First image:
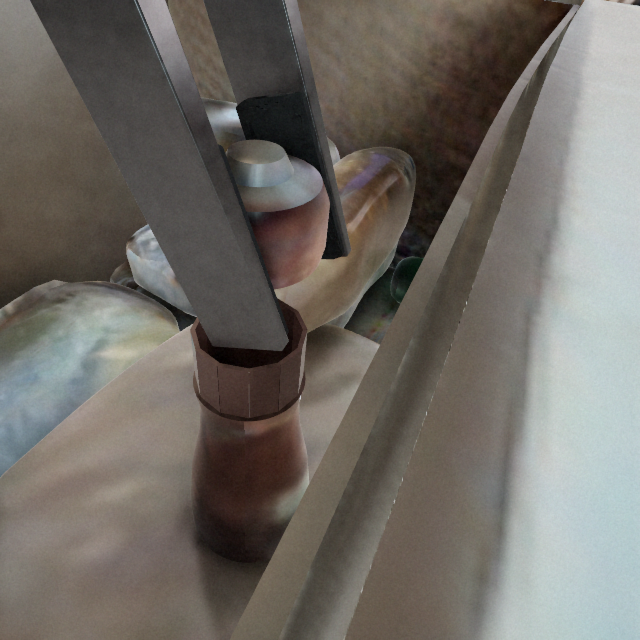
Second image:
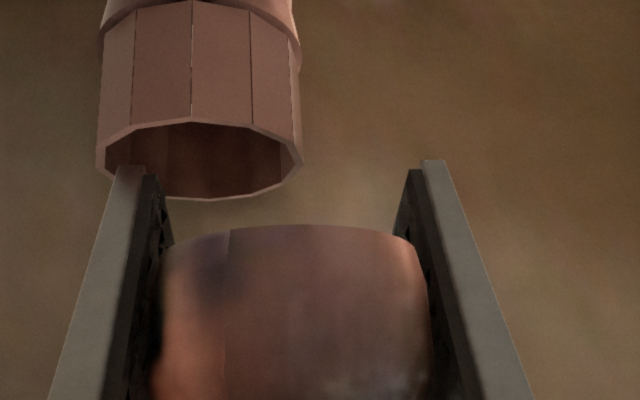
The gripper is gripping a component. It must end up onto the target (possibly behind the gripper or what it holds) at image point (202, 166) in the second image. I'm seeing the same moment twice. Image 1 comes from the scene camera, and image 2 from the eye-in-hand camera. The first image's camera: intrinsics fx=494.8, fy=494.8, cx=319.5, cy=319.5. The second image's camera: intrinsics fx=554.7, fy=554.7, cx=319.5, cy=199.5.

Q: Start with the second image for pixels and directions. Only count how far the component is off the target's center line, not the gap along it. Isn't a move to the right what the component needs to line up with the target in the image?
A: No
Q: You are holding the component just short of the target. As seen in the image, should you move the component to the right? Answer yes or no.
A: No
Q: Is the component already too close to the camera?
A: Yes
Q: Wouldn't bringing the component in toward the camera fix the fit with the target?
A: No
